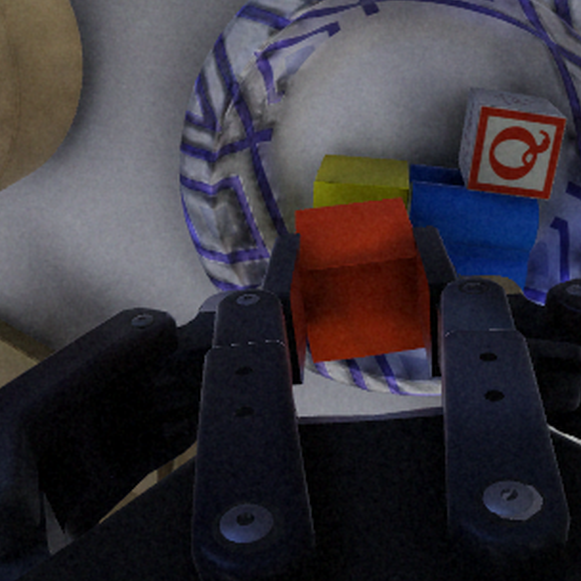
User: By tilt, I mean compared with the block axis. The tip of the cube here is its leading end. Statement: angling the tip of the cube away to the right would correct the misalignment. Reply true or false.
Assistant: true
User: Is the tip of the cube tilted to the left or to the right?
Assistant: The tip is tilted to the left.
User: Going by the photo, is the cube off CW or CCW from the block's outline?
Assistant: It's off 8° CCW.
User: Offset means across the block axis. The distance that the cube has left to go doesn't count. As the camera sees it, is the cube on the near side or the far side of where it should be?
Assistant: the near side
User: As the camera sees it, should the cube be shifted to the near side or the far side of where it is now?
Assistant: the far side
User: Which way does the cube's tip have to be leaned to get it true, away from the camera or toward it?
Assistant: Away
